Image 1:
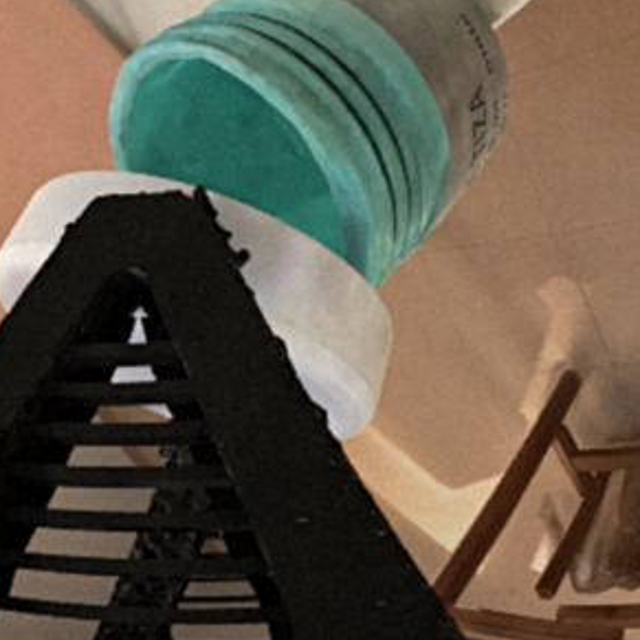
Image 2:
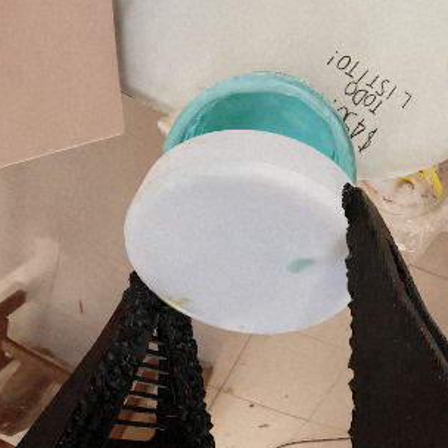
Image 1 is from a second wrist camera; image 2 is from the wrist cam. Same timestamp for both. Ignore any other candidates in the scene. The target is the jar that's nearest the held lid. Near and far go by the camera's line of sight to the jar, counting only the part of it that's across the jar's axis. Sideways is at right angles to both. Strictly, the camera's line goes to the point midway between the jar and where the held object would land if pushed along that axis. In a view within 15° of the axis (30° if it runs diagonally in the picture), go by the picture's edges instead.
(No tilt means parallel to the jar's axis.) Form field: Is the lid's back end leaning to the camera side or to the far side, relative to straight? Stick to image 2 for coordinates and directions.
The back end leans 24° to the far side.
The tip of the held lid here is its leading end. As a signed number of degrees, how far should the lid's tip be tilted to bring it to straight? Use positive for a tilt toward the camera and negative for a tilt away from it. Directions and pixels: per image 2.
-24°
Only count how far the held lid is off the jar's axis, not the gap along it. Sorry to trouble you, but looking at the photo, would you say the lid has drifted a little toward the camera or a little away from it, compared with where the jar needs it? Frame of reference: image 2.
away
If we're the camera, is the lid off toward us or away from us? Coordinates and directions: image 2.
away from us
